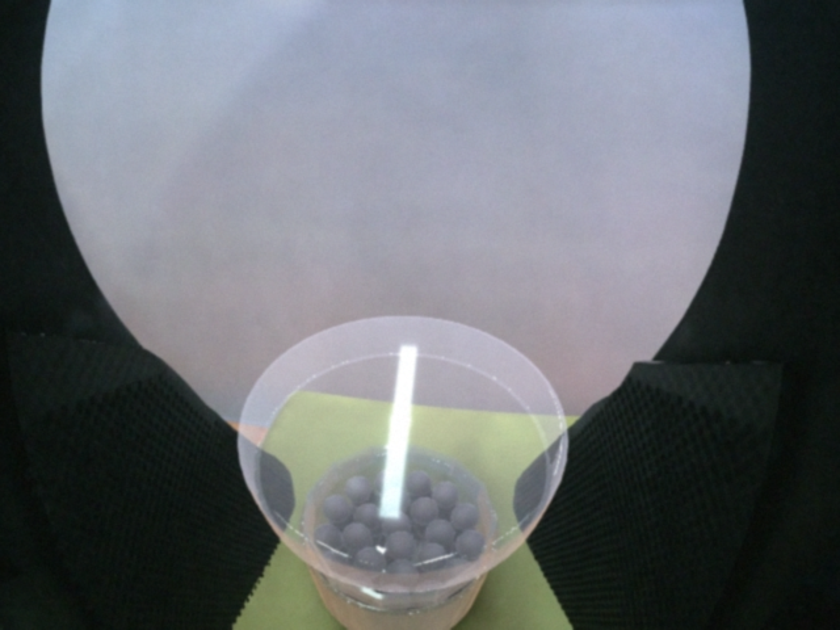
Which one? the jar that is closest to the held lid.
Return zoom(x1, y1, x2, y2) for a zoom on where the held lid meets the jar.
zoom(120, 130, 620, 630)
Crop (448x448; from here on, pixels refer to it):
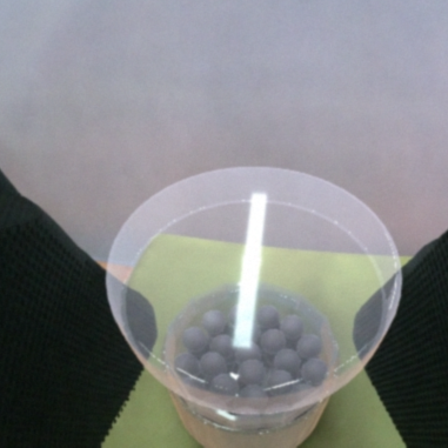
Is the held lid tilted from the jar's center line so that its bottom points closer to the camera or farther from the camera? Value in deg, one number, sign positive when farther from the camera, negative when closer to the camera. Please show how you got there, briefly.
If it were straight, the held lid would be seen about 43° from end-on
It's seen about 37° from end-on
Its top leans 43 - 37 = 6° closer to the camera, so its bottom points farther from the camera
Final answer: 6
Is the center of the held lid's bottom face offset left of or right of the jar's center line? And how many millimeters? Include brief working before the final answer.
Bottom at (253, 283), jar at (250, 341)
Gap along the axis ≈ 34.2 mm
Pushed straight on, it lands at (251, 360)
Its miss has a component of 1.5 px right
Scale that way ≈ 3.39 px/mm
Offset = 1.5 / 3.39 = 0.4 mm
Final answer: right, 0.4 mm
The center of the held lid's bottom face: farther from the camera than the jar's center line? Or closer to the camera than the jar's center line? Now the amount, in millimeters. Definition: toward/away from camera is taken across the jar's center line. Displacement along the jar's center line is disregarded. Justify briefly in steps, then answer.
Bottom at (253, 283), jar at (250, 341)
Gap along the axis ≈ 34.2 mm
Pushed straight on, it lands at (251, 360)
Its miss has a component of 19.1 px closer to the camera
Scale that way ≈ 2.73 px/mm
Offset = 19.1 / 2.73 = 7.0 mm
Final answer: closer, 7.0 mm
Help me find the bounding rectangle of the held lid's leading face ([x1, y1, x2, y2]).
[121, 199, 387, 414]
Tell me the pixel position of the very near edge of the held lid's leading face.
(251, 415)
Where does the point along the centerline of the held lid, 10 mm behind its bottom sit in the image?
(253, 253)
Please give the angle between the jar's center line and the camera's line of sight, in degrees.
33 deg
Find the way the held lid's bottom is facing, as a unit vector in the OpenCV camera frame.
[-0.03, 0.84, 0.54]
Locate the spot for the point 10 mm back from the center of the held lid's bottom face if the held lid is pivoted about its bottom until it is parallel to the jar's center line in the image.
(255, 249)
